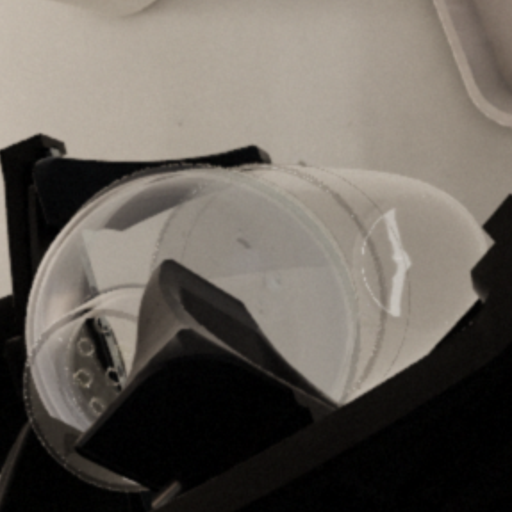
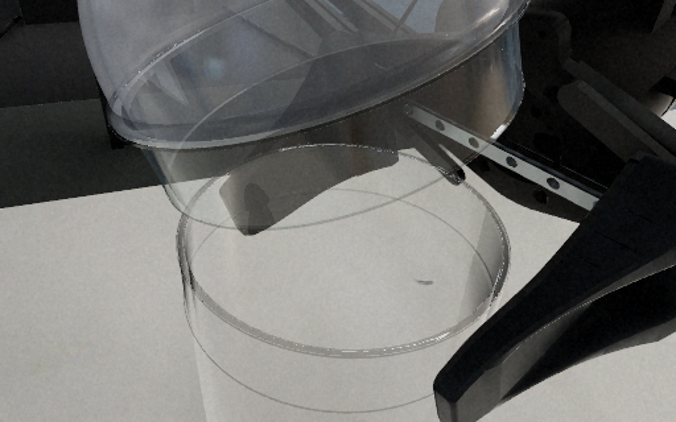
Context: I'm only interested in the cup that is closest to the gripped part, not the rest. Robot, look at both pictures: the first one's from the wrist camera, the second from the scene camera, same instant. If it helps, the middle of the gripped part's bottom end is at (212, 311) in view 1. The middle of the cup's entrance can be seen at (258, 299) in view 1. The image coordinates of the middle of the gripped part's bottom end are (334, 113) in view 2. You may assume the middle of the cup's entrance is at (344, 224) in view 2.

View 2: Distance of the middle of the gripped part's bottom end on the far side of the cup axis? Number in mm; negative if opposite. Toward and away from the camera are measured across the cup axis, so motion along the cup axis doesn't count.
-1.8
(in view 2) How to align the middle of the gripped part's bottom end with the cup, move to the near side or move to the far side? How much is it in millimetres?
1.8 mm to the far side
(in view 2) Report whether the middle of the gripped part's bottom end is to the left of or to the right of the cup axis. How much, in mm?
3.9 mm left
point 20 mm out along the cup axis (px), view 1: (224, 306)
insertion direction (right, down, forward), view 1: [0.49, 0.13, 0.86]
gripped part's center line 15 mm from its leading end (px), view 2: (314, 50)
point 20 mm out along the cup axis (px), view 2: (348, 159)
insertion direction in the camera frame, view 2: [-0.04, 0.80, 0.60]
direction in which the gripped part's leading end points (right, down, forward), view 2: [0.28, 0.78, 0.56]
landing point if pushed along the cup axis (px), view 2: (329, 227)
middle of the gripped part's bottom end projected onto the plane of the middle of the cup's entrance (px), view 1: (270, 298)
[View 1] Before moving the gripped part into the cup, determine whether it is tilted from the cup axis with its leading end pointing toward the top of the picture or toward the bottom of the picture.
up
